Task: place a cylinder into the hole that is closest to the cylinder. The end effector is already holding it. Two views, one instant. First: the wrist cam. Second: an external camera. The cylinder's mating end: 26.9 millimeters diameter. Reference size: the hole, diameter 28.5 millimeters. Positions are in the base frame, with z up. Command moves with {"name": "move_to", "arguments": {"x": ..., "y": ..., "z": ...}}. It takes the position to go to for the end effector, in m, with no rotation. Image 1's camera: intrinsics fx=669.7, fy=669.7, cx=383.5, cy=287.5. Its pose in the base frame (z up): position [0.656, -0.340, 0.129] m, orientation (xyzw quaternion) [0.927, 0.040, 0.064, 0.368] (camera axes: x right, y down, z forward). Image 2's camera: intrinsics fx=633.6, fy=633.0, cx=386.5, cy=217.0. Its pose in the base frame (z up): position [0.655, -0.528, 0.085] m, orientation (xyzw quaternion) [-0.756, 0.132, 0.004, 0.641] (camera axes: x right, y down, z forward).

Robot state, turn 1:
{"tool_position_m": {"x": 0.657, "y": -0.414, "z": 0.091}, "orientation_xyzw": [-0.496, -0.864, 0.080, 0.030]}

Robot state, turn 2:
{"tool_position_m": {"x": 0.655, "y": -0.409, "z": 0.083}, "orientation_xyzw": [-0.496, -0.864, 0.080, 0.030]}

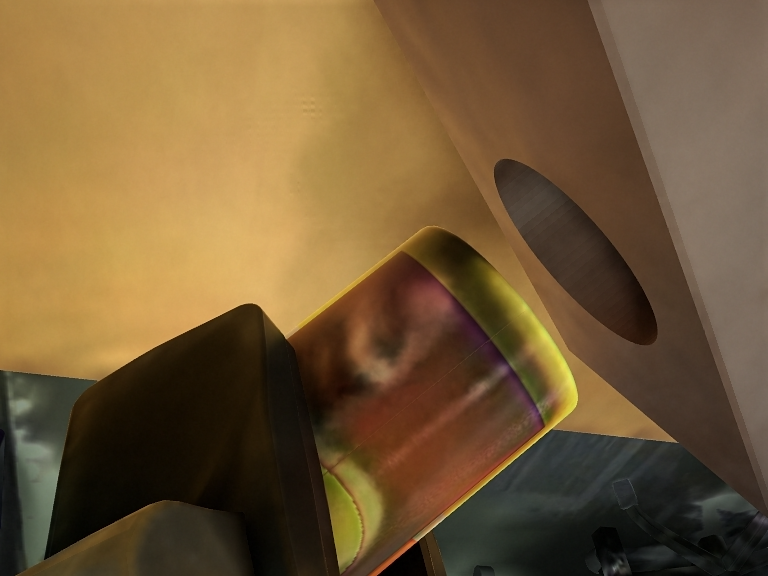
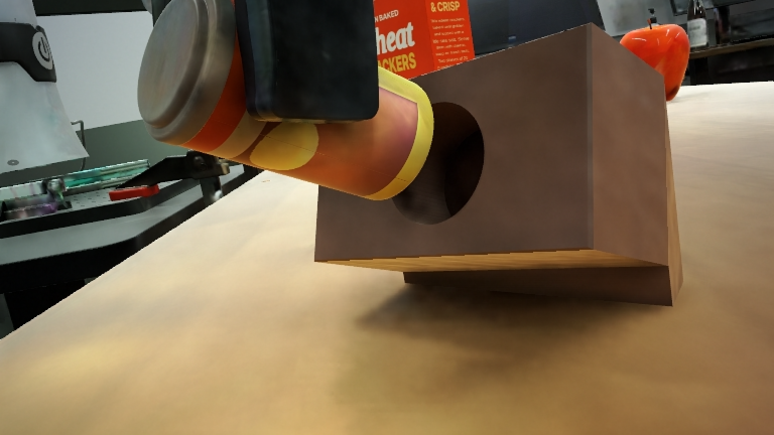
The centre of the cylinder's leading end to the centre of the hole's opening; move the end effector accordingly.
{"name": "move_to", "arguments": {"x": 0.664, "y": -0.405, "z": 0.076}}
